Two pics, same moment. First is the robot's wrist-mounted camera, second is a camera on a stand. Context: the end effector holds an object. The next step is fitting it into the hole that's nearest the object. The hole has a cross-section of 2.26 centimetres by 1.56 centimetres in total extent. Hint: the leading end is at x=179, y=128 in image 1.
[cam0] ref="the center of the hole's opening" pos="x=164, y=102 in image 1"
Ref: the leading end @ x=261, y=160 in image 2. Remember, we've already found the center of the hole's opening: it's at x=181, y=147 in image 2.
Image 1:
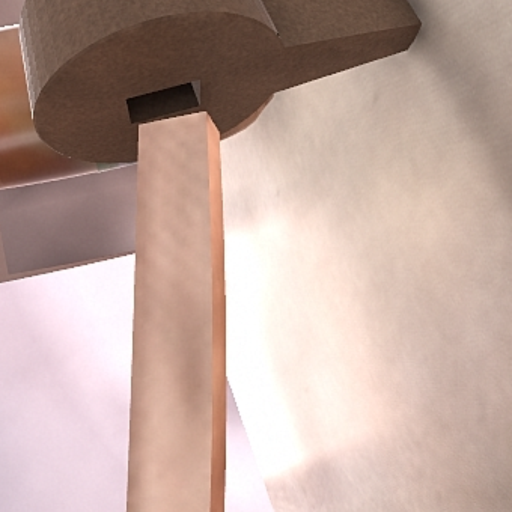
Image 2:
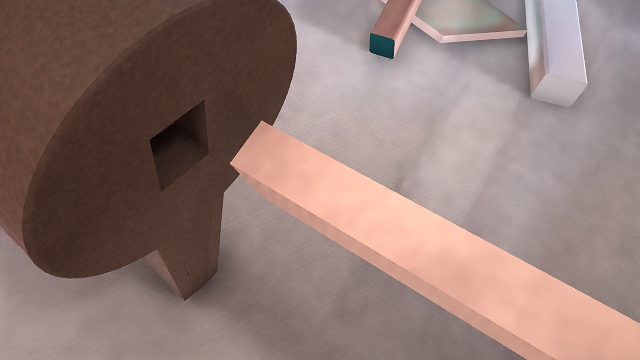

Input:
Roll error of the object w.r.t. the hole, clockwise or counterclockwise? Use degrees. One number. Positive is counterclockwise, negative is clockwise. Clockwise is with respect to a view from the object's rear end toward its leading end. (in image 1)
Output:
19
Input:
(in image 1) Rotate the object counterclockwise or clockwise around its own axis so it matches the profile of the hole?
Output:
clockwise
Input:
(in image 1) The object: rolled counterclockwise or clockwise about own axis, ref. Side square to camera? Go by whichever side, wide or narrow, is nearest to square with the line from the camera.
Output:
counterclockwise
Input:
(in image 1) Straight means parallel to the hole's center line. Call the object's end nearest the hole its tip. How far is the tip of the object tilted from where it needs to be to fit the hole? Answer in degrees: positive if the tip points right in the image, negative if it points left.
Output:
+15°
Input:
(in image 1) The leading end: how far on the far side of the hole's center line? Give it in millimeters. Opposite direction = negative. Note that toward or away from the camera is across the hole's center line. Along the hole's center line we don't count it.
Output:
-10.8
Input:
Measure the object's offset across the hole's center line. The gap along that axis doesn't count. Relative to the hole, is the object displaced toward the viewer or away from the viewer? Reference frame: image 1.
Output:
Toward the viewer
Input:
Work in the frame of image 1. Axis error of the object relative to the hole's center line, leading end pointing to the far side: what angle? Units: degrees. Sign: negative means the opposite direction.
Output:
4
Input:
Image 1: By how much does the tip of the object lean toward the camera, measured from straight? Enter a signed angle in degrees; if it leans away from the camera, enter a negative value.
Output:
-4°
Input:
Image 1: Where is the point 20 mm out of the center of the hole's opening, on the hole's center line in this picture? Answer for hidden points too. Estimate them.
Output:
x=183, y=160
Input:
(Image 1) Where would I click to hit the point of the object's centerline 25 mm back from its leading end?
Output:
x=180, y=215
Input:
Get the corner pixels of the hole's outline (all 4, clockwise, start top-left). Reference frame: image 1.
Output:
x=125, y=99, x=200, y=79, x=199, y=105, x=131, y=124
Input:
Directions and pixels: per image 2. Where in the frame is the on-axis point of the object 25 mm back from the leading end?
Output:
x=346, y=209
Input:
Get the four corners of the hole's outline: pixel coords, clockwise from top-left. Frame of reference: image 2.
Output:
x=149, y=140, x=204, y=99, x=208, y=153, x=161, y=192
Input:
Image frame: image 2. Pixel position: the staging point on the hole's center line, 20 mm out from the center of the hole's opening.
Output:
x=243, y=201
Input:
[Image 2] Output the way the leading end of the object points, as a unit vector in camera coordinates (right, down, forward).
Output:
[-0.77, -0.44, 0.46]
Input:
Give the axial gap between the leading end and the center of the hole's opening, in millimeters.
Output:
15.2 mm
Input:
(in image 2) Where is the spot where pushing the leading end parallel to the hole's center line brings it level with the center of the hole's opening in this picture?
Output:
x=216, y=122
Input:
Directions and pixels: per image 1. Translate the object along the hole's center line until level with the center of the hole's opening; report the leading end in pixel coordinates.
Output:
x=164, y=83
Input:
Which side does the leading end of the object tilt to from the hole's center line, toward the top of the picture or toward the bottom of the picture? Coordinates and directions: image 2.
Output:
down
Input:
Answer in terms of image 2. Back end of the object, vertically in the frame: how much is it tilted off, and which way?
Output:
8°, up
